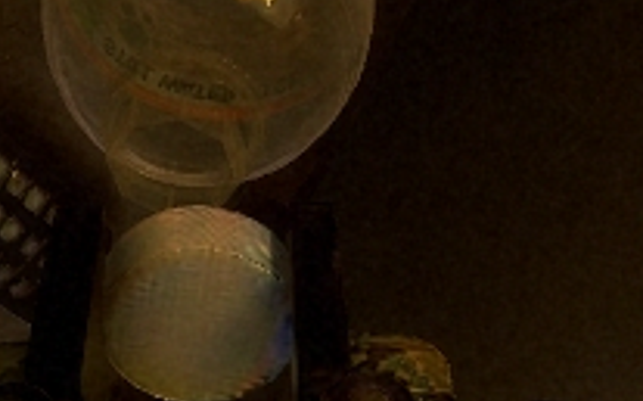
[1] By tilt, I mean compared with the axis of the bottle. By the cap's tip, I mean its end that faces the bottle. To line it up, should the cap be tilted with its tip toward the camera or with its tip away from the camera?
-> Tilt it 9° with its tip toward the camera.
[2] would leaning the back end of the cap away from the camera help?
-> yes
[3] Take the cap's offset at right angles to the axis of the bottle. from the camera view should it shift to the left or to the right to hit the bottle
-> to the left
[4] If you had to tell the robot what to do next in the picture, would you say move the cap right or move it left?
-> I'd say move it left.
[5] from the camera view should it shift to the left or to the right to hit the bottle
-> to the left
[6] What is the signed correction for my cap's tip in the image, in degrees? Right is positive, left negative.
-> 5°
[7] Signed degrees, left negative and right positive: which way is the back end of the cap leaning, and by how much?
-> +5°
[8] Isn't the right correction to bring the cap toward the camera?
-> No
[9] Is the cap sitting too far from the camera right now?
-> No
